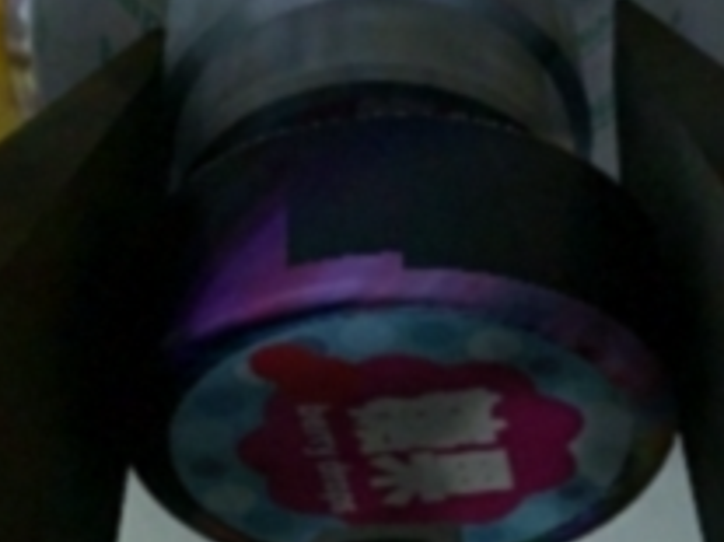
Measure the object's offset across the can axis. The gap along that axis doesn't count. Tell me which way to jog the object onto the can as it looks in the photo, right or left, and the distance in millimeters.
Left, 2 millimeters

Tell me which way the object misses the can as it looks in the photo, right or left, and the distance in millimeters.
Right, 2 millimeters

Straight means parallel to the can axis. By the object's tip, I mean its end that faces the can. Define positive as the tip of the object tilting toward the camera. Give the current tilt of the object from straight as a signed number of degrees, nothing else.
10

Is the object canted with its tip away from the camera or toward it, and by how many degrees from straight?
Tip toward the camera, 10°
